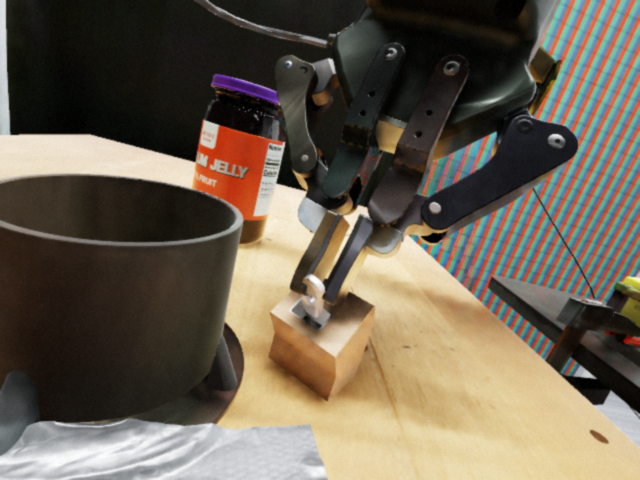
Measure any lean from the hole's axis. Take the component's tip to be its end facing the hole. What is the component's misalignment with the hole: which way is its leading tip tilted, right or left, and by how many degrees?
Left, 6 degrees
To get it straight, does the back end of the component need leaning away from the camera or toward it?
Away from the camera
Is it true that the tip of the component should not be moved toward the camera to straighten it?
No
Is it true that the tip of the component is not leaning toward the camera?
Yes
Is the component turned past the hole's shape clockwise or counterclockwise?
clockwise
